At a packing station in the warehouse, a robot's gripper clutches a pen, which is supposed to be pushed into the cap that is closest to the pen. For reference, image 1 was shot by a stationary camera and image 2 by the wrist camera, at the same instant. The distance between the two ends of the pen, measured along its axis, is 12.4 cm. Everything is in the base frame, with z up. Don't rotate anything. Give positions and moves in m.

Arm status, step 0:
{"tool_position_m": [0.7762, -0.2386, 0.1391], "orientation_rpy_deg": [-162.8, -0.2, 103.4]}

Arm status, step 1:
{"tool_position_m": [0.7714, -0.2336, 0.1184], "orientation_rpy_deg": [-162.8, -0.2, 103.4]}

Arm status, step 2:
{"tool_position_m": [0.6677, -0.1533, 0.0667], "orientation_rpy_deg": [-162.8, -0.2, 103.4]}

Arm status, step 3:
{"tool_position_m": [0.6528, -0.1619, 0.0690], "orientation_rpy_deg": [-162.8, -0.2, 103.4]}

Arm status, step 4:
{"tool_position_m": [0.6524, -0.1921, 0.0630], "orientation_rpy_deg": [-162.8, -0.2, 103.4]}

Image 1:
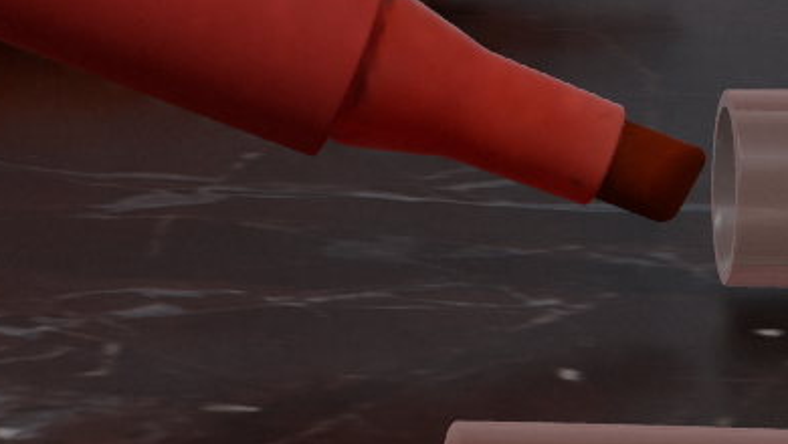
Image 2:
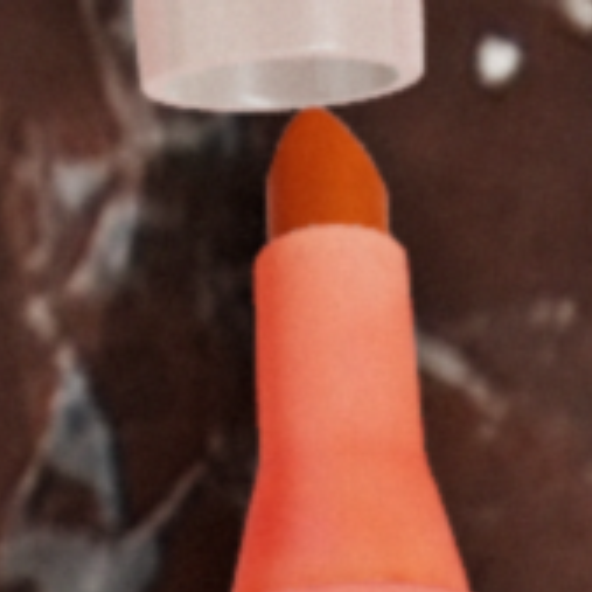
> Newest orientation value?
[-162.8, -0.2, 103.4]
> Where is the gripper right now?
[0.6524, -0.1921, 0.0630]
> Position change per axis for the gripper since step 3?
[-0.0004, -0.0302, -0.0060]
